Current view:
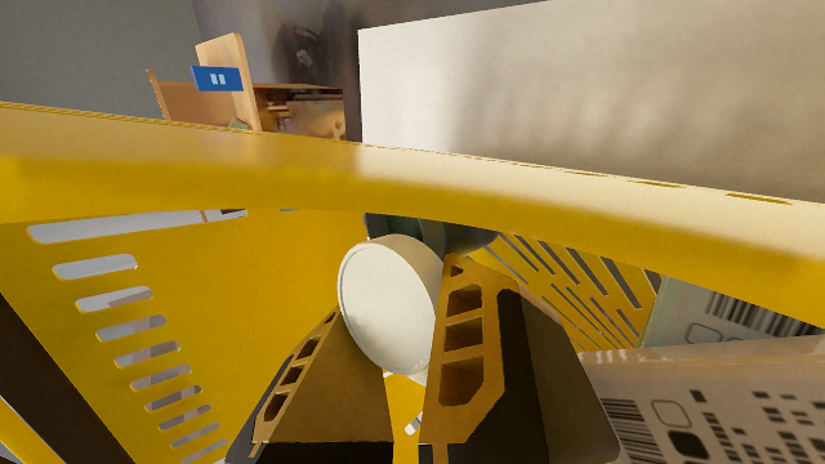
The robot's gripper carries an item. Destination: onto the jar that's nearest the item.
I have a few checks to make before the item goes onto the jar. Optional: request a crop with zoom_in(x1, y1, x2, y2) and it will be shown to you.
zoom_in(280, 80, 630, 430)
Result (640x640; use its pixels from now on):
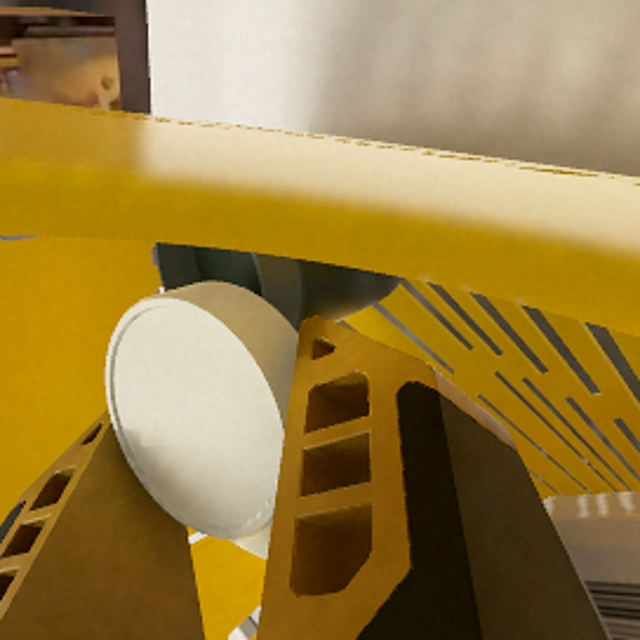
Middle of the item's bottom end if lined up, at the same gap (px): (174, 288)
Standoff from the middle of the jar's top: 9.1 mm
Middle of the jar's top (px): (203, 278)
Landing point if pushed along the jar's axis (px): (256, 378)
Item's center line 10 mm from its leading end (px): (198, 410)

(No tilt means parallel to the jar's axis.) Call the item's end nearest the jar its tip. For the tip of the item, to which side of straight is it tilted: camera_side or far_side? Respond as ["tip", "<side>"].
["tip", "far_side"]

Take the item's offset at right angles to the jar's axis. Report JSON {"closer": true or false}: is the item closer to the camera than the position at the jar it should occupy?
{"closer": true}

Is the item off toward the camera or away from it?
toward
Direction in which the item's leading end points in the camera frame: [0.62, -0.18, 0.77]
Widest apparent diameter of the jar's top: 189 px
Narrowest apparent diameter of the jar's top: 98 px
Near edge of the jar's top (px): (253, 245)

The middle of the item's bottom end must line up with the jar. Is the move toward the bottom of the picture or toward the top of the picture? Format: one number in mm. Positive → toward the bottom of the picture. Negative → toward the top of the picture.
-28.5

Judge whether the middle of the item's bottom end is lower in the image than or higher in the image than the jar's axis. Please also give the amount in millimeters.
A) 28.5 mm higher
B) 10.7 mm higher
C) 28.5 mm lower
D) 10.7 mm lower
C
